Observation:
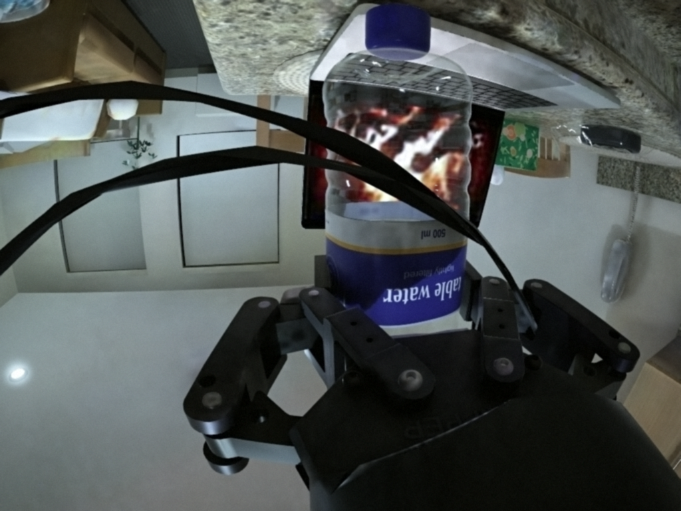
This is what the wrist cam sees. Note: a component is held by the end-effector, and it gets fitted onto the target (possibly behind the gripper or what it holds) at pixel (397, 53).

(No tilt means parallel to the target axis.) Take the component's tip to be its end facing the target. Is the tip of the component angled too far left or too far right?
Too far left
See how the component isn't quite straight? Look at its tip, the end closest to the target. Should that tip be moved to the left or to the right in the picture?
Right
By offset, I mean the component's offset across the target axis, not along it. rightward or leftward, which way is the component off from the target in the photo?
leftward
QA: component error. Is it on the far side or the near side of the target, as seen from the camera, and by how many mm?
Near side, 8.6 mm
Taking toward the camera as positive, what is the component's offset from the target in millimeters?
8.6 mm
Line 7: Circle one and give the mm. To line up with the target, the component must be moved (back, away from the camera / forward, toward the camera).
Back, away from the camera, 8.6 mm
